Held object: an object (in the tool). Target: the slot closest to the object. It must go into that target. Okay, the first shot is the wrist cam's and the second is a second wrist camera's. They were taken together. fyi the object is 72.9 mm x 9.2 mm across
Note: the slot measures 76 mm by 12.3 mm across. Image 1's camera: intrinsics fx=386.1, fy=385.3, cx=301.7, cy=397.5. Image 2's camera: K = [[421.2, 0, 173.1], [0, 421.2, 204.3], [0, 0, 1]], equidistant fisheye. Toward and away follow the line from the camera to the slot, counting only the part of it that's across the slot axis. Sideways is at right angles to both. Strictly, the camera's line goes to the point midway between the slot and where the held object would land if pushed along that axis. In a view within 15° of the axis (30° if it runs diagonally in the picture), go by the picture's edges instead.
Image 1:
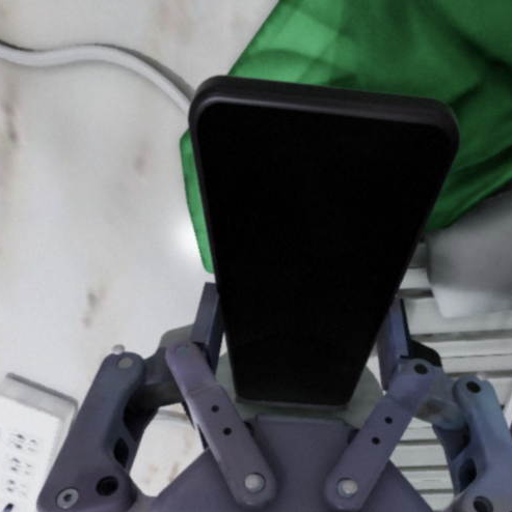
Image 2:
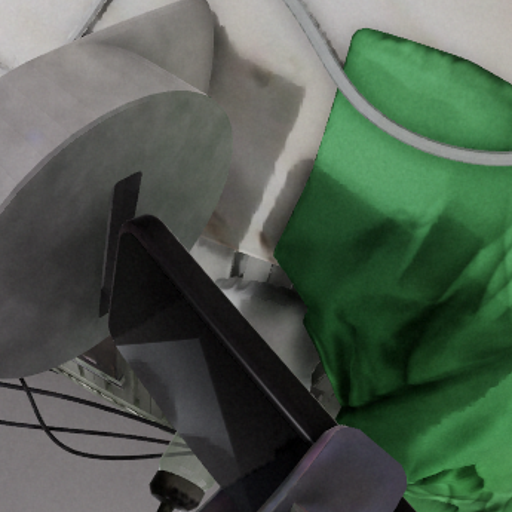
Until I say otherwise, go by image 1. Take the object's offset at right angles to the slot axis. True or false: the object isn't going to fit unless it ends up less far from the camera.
False
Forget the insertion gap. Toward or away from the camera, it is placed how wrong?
Too much toward the camera
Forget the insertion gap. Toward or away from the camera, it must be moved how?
Away from the camera
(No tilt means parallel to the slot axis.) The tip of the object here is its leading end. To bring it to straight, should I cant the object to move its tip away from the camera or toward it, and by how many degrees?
Tip toward the camera, 10°
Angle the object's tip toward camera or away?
toward
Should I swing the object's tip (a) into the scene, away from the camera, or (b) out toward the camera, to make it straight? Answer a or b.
b
